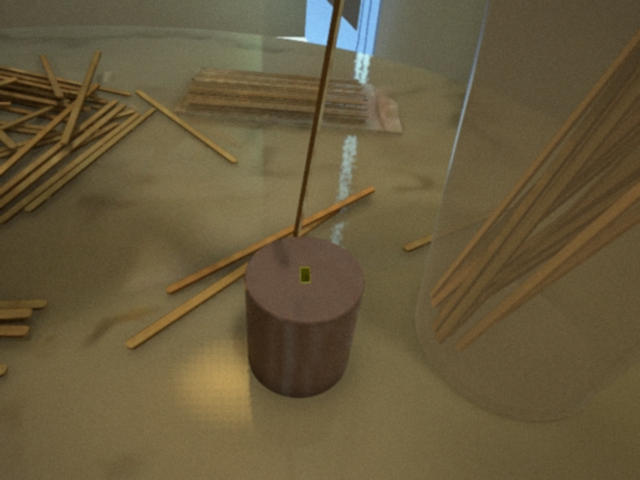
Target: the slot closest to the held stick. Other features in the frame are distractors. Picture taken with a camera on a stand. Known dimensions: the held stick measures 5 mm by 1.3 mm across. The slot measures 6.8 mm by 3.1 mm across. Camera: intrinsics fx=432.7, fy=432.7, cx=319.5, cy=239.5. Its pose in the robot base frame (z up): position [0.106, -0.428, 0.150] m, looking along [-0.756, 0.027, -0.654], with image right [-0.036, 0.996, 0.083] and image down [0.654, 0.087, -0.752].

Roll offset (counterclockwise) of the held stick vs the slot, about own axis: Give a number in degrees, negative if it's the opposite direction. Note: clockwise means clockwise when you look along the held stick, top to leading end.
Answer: -18
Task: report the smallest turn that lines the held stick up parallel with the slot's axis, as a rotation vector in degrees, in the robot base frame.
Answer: [5, 1, 0]
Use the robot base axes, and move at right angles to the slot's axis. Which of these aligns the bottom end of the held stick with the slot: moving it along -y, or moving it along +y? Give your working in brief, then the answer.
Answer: Move right ≈ 3.7 mm, along [-0.02, 1.00, 0.00]
Move farther from the camera ≈ 0.1 mm, along [-1.00, -0.02, 0.00]
y: 3.7 × 1.0 + 0.1 × -0.02 = 3.7 mm
Answer: +y
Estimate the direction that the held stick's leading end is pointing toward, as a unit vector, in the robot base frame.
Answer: [0.01, -0.09, -1.00]
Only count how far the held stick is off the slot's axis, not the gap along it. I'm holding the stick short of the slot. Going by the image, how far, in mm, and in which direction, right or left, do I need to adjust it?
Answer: 3.7 mm, right
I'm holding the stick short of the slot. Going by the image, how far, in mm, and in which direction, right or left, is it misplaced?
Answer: 3.7 mm, left
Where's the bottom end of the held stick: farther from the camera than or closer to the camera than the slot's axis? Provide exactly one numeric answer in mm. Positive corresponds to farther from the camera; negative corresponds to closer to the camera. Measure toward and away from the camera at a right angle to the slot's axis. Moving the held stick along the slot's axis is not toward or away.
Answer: -0.1
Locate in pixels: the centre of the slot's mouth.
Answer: (305, 274)
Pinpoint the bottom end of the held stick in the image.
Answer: (296, 235)
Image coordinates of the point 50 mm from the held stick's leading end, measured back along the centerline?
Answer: (325, 77)
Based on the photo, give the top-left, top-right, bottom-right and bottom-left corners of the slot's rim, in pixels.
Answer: (300, 267), (309, 267), (310, 282), (300, 281)
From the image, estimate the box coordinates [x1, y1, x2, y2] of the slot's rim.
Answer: [300, 267, 310, 282]
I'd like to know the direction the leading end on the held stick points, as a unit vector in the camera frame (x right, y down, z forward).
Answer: [-0.17, 0.75, 0.64]
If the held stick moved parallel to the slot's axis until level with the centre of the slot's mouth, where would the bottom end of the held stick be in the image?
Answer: (294, 274)
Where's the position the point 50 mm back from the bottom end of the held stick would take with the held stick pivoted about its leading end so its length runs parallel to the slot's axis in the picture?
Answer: (306, 75)
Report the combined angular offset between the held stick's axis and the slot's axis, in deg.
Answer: 5°
